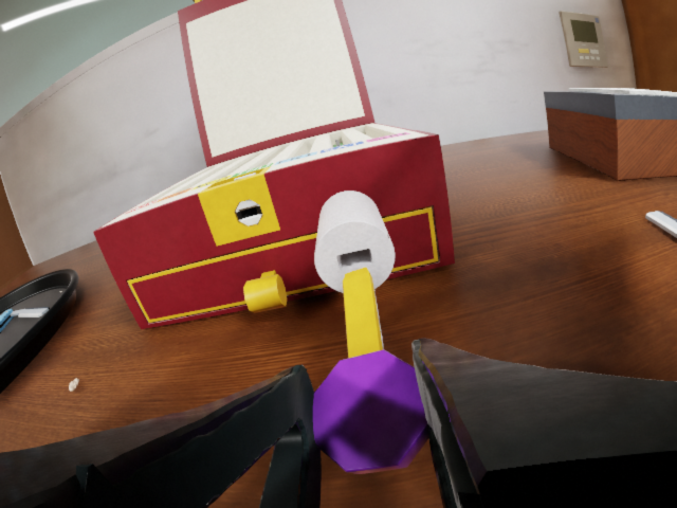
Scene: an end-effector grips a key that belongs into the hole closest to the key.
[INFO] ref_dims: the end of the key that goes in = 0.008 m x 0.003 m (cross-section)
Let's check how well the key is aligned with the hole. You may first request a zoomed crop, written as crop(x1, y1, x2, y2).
crop(280, 230, 420, 370)
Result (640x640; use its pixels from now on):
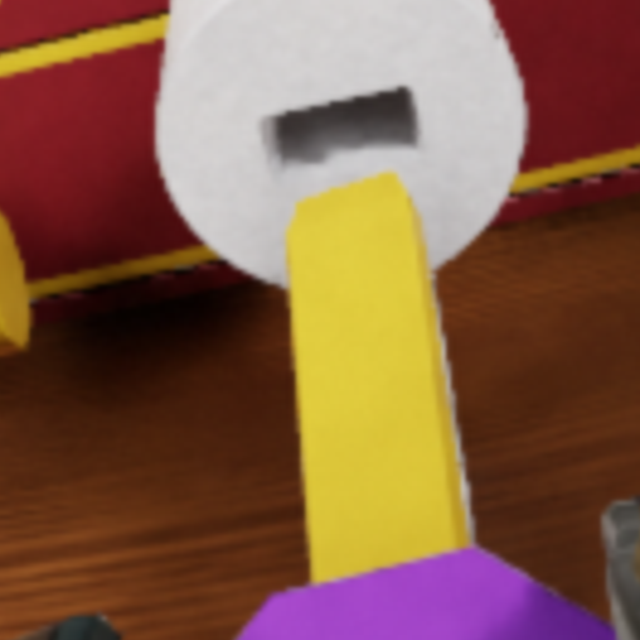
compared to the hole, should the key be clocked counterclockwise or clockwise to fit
clockwise
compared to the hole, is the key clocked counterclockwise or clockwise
counterclockwise
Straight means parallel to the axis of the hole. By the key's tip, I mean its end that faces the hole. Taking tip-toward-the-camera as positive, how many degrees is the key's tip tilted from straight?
23 degrees
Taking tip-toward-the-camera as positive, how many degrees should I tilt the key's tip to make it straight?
-23 degrees
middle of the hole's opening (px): [342, 137]
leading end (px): [348, 188]
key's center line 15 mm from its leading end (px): [372, 392]
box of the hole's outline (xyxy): [256, 84, 427, 188]
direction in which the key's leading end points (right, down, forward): [-0.05, -0.73, 0.68]
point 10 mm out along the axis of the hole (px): [351, 208]
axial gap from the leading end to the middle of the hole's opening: 6.8 mm
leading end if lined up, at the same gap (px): [348, 183]
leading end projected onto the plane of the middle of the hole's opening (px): [342, 142]
